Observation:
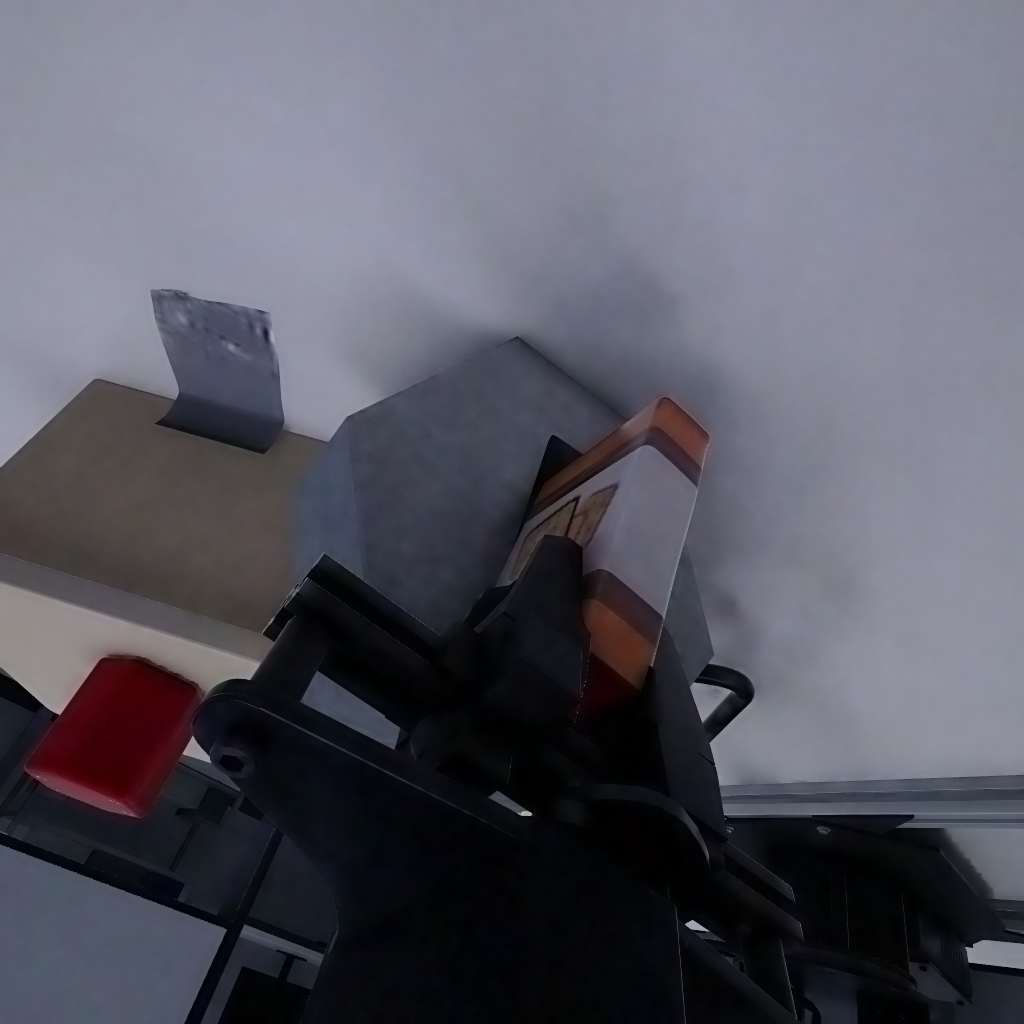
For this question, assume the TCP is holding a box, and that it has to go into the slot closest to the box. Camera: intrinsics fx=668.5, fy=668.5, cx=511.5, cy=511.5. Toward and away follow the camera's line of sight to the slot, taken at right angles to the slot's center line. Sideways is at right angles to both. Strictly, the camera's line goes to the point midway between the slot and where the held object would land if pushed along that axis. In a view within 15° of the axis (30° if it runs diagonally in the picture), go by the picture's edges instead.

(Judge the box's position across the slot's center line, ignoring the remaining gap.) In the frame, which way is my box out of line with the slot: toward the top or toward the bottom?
bottom
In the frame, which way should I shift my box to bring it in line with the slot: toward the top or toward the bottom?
top
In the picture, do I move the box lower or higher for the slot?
Move it higher in the picture.
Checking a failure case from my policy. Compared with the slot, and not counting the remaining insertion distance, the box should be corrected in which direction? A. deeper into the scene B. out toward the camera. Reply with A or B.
A
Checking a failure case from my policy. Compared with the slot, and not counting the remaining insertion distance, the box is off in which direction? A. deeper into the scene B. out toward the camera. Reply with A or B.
B
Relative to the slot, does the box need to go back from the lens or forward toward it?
Back from the lens, 19.3 mm.
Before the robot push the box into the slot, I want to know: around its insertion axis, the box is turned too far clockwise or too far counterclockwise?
Too far clockwise
